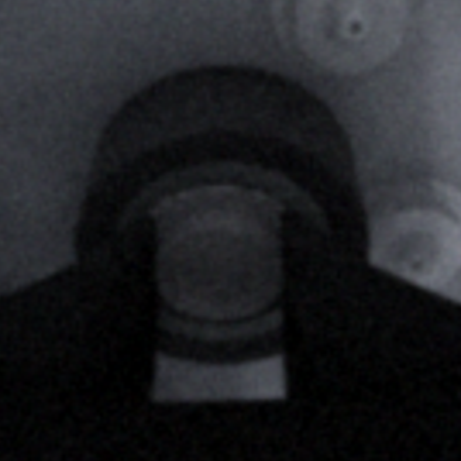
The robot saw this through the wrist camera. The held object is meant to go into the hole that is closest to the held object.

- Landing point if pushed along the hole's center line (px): (220, 224)
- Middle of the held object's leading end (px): (219, 247)
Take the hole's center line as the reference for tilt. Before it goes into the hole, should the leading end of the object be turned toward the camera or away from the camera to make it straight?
away
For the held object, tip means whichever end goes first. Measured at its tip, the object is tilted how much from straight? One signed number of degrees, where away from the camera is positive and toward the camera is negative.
-8°
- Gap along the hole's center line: 7.0 mm
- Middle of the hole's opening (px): (221, 256)
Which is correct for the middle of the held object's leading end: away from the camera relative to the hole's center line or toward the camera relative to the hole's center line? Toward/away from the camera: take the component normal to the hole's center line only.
Toward
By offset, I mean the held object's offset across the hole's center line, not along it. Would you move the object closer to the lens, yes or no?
No
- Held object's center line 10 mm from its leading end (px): (219, 288)
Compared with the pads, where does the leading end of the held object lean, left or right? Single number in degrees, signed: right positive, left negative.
0
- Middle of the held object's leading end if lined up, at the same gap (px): (221, 280)
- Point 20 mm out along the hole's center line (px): (220, 327)
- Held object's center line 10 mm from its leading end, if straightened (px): (219, 282)
